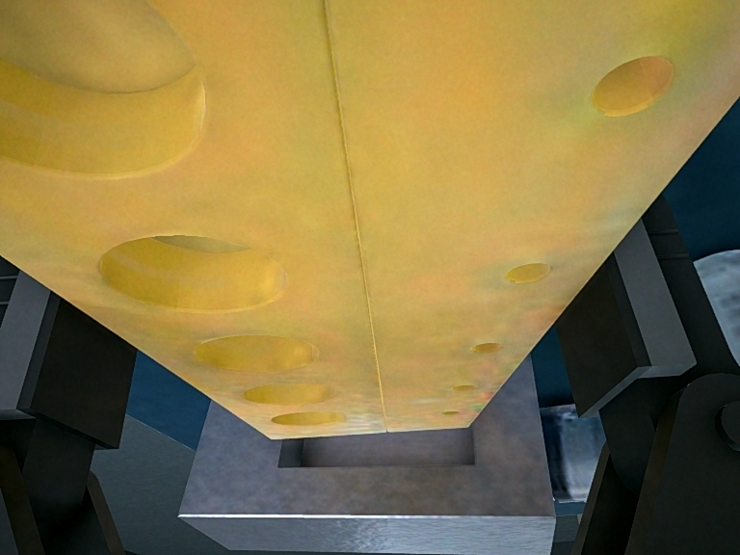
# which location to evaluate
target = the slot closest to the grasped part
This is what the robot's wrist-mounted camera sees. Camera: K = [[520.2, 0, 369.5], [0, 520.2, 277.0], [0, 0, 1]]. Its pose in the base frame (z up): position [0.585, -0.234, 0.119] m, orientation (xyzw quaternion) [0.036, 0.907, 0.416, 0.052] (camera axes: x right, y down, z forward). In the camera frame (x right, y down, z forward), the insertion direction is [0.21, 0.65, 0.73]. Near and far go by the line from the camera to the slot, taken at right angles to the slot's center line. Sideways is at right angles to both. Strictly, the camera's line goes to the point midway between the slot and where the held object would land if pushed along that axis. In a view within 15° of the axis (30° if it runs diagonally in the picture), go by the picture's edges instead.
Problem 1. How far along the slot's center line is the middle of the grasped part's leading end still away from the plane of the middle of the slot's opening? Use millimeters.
9.7 mm

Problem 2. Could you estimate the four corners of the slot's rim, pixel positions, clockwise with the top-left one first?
[289, 403], [470, 396], [475, 465], [277, 468]

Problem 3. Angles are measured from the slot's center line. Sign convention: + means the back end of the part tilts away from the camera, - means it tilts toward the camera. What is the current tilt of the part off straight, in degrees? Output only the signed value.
-19

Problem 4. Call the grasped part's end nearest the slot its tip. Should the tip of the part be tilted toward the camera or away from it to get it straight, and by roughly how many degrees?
Toward the camera, 19°

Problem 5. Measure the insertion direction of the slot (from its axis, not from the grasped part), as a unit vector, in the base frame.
[-0.10, 0.99, 0.00]

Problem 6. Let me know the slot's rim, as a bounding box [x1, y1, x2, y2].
[277, 396, 475, 468]

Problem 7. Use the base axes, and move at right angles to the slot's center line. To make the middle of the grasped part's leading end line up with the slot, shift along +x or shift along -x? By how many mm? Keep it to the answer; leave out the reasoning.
-x, 1.0 mm

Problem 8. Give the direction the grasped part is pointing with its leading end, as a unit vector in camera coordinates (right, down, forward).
[0.04, 0.42, 0.90]

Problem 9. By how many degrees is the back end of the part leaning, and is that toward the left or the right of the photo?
2°, toward the right.

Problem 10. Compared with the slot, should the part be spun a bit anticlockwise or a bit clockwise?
clockwise

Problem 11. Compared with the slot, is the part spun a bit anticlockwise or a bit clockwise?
anticlockwise

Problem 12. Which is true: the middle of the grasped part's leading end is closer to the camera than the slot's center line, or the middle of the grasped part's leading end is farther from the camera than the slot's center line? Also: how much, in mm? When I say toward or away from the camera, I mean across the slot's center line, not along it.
Farther, 7.6 mm

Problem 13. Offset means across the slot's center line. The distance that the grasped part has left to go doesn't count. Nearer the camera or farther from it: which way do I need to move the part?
Nearer the camera.

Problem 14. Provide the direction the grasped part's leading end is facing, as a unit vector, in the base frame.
[0.08, 0.96, -0.27]

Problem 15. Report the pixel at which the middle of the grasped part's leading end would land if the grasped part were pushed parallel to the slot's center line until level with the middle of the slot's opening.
[373, 411]

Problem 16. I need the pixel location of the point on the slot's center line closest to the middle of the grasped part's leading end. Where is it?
[368, 419]

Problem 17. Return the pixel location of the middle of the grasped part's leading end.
[367, 399]

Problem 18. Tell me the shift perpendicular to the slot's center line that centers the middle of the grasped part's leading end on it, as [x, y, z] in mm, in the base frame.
[-1.0, -0.1, 7.9]

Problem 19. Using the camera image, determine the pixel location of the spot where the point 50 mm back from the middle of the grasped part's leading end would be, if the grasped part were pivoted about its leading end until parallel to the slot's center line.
[330, 315]

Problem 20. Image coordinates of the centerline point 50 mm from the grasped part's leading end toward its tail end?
[358, 359]
